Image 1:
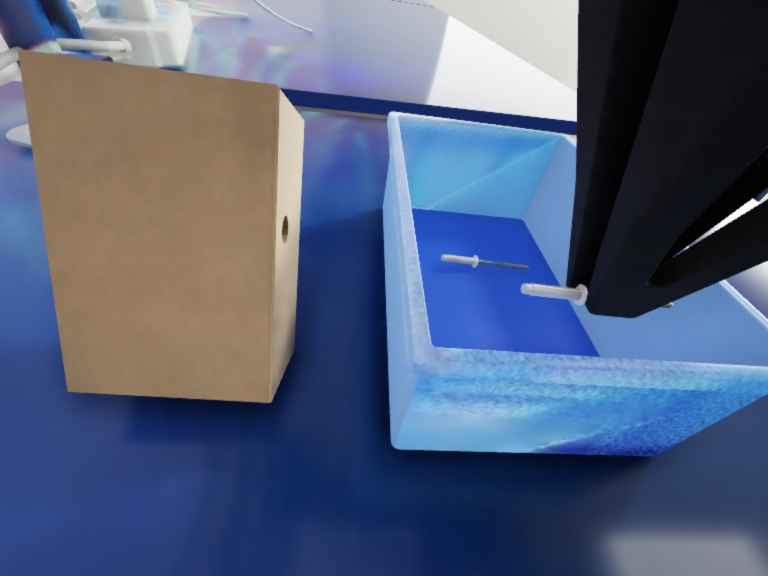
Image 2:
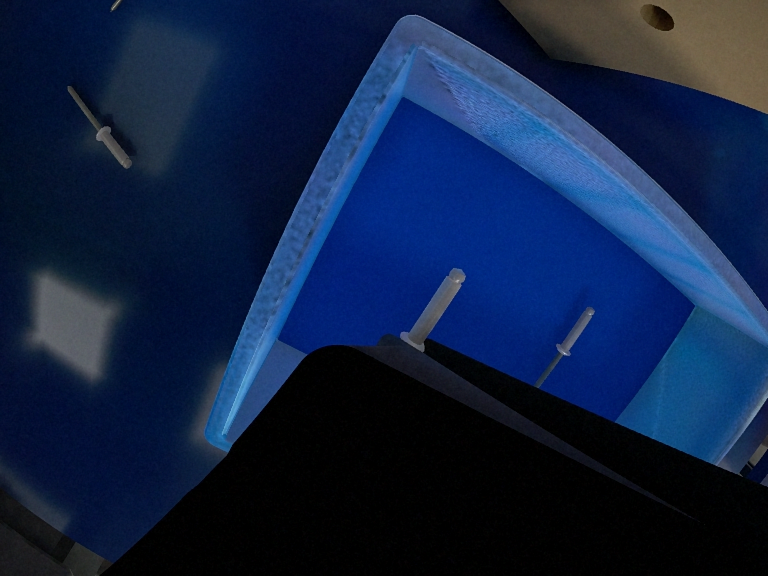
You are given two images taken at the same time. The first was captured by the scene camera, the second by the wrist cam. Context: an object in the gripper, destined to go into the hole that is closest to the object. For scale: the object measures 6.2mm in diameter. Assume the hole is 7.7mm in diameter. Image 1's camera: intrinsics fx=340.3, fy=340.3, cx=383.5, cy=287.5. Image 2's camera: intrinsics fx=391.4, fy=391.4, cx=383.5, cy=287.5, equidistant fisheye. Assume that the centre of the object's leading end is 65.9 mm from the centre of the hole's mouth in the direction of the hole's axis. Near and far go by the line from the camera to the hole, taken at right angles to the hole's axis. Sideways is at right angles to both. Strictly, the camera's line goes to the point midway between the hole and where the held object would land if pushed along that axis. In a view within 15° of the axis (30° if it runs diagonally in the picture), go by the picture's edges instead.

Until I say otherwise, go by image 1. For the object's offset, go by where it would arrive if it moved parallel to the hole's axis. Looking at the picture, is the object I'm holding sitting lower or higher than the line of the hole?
lower
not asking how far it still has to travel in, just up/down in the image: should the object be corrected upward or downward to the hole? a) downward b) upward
b
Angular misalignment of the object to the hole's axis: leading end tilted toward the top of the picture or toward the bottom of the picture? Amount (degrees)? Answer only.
1.1° up
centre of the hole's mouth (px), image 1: [285, 230]
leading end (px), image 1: [521, 288]
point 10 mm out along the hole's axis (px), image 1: [323, 233]
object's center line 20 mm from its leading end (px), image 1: [588, 295]
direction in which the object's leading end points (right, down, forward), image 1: [-0.99, -0.11, -0.09]
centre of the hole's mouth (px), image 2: [657, 17]
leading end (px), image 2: [461, 269]
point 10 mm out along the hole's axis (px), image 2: [641, 51]
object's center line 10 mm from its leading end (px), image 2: [433, 312]
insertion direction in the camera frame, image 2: [0.49, -0.83, -0.27]
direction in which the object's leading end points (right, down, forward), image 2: [0.50, -0.82, -0.28]
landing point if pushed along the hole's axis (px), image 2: [613, 3]
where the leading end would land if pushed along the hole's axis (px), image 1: [281, 266]
